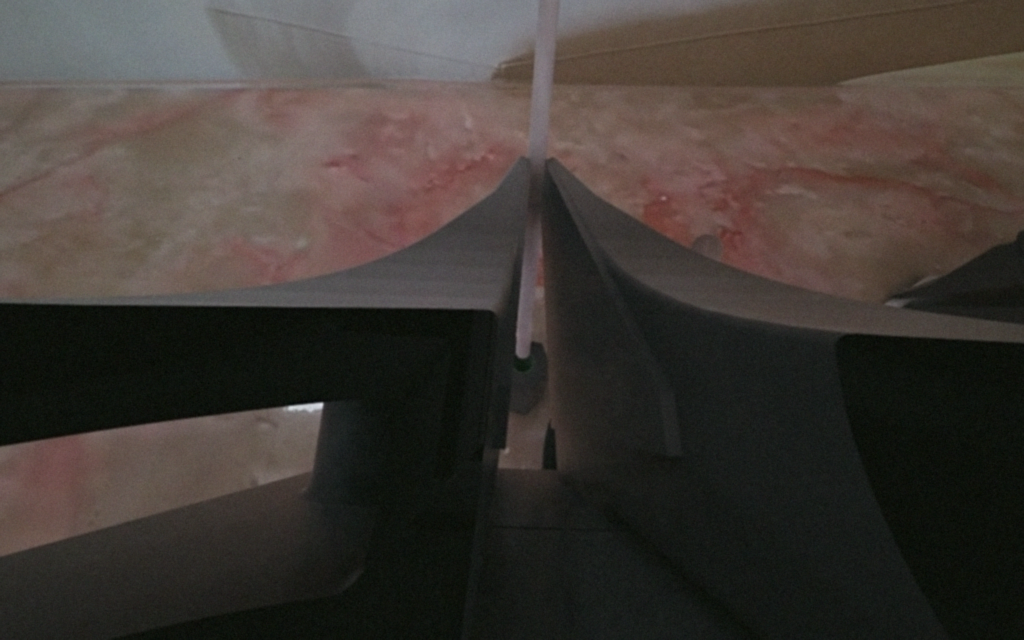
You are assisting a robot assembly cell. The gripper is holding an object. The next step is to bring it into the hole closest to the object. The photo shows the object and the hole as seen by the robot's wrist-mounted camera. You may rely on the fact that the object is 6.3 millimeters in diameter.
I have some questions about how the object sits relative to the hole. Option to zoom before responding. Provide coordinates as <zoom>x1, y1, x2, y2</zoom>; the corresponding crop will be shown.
<zoom>480, 290, 580, 390</zoom>
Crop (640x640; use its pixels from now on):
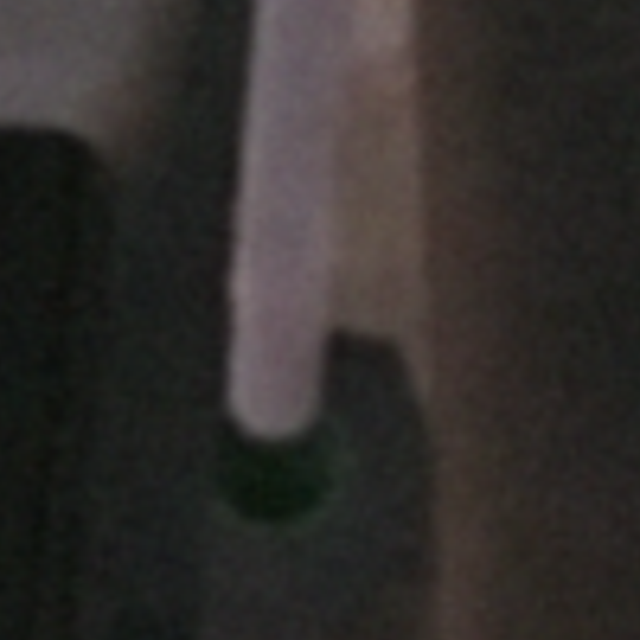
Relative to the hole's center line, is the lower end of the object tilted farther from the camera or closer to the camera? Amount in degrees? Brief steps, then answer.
If it were straight, the object would be seen about 25° from end-on
It's seen about 35° from end-on
Its top leans 35 - 25 = 10° farther from the camera, so its lower end points closer to the camera
Answer: 10° closer
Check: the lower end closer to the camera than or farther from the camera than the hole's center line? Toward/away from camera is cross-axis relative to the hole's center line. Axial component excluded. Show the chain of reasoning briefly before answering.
Lower end at [272, 419], hole at [271, 459]
Gap along the axis ≈ 11.2 mm
Pushed straight in, it lands at [265, 481]
Its miss has a component of 21.9 px closer to the camera
Scale that way ≈ 12.03 px/mm
Offset = 21.9 / 12.03 = 1.8 mm
Answer: Closer
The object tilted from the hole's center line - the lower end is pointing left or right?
Right
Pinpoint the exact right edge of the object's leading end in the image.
[309, 423]
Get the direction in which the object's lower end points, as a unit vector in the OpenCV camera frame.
[-0.02, 0.64, 0.77]
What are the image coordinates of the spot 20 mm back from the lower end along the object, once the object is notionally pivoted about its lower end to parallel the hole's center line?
[288, 290]
